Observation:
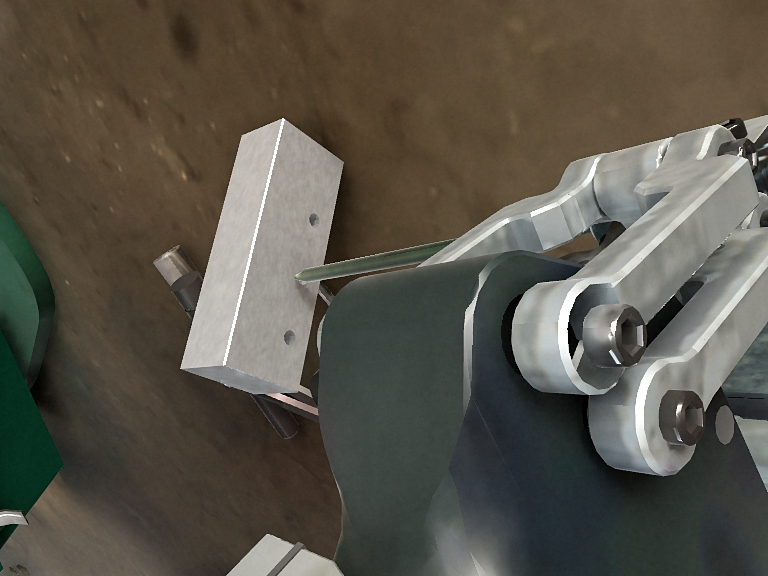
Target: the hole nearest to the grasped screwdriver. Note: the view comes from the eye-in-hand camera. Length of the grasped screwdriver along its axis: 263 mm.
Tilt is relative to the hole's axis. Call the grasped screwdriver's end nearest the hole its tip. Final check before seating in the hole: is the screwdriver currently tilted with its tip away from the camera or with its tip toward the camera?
It is tilted with its tip 10° away from the camera.
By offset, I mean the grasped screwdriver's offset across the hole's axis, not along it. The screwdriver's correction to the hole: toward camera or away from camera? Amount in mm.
Away from camera, 6 mm.
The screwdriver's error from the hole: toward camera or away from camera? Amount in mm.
Toward camera, 6 mm.
